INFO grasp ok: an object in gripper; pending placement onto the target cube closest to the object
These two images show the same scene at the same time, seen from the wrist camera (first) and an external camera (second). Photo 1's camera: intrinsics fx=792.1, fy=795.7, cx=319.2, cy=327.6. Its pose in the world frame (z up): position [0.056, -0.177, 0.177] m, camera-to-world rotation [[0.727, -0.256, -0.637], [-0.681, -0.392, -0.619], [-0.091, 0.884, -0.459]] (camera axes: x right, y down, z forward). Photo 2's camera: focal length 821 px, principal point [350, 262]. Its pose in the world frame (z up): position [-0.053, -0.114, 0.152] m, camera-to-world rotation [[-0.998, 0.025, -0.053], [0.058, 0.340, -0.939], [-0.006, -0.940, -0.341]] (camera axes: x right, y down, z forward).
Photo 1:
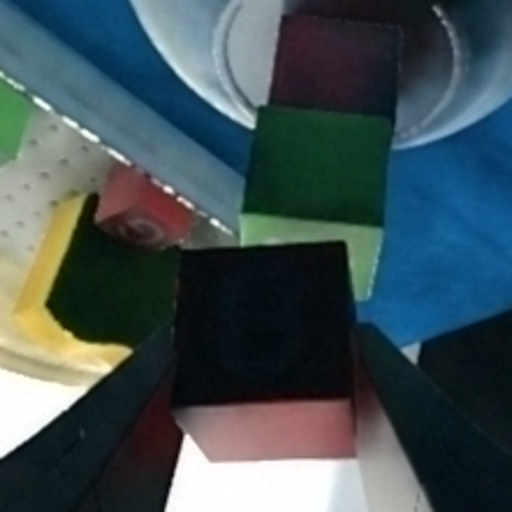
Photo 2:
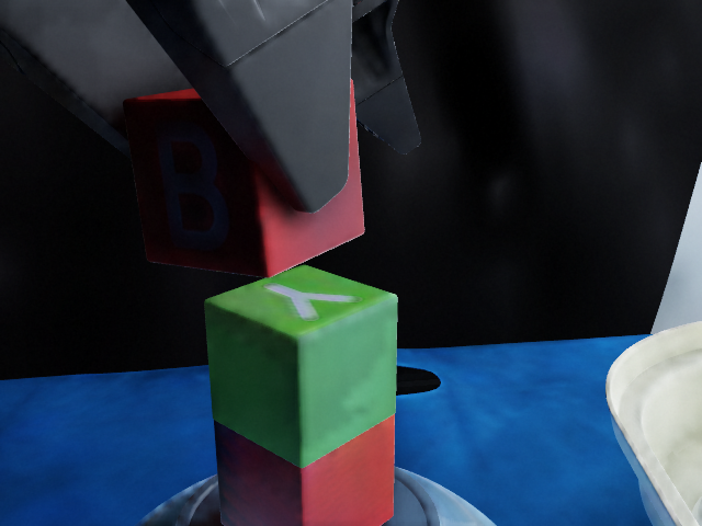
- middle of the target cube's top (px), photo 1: [308, 261]
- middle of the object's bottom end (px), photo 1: [275, 286]
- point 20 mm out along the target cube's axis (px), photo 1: [298, 344]
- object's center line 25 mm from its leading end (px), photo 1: [271, 410]
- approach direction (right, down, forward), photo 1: [0.09, -0.88, 0.46]
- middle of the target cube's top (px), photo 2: [301, 296]
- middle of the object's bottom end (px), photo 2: [258, 248]
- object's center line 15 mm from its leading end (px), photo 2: [249, 169]
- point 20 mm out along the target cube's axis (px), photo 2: [298, 205]
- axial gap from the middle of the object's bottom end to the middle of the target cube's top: 16.1 mm
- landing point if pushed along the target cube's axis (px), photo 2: [262, 326]
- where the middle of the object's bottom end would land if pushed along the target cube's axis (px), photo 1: [284, 216]

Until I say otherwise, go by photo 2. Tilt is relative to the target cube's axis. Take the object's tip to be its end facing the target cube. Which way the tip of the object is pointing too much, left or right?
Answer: It points too much to the right.

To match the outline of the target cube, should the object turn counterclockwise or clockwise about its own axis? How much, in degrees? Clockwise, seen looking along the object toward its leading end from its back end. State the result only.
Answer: clockwise, 9°

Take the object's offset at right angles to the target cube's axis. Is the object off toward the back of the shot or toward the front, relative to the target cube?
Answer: Toward the front

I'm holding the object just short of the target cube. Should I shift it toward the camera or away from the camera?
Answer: I should shift it away from the camera.

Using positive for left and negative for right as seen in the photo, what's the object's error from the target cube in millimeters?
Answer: +8.1 mm

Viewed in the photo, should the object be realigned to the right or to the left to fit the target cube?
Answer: Right

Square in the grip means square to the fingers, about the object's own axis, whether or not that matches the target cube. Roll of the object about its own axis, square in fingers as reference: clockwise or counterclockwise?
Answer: counterclockwise

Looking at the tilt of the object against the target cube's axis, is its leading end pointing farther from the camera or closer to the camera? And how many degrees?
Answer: closer, 4°

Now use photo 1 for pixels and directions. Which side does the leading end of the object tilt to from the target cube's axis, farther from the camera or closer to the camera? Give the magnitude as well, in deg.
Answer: farther, 1°

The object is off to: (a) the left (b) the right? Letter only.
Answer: a
